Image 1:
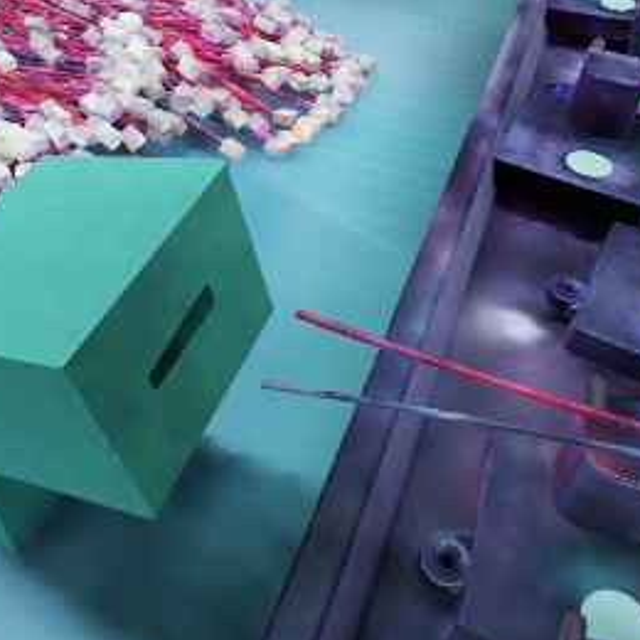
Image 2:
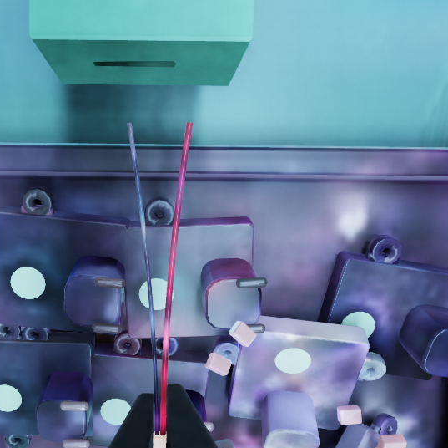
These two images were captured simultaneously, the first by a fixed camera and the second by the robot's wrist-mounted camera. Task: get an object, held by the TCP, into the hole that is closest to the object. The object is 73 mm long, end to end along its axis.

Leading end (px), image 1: [279, 346]
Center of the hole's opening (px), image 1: [183, 335]
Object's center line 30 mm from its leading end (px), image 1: [542, 416]
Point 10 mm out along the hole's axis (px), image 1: [259, 346]
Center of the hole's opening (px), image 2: [134, 63]
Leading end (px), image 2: [159, 121]
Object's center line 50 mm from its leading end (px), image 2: [158, 364]
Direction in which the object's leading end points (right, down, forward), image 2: [0.00, -0.97, -0.25]
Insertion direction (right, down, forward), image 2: [0.01, -1.00, -0.08]
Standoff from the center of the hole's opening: 9.1 mm
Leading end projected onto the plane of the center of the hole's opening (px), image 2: [160, 72]
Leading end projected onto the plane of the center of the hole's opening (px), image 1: [214, 336]
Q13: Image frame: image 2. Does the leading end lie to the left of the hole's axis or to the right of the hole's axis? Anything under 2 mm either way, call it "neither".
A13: Right
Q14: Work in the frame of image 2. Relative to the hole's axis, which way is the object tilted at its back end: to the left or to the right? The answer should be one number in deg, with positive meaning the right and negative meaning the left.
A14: +1
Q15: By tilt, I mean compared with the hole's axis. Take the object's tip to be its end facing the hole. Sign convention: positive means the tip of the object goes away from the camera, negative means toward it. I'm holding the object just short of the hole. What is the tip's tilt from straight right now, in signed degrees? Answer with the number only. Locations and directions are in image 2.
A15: -10
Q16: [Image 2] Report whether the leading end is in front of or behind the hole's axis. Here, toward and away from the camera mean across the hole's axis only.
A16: Behind
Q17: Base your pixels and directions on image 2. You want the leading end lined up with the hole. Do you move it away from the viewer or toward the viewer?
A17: Toward
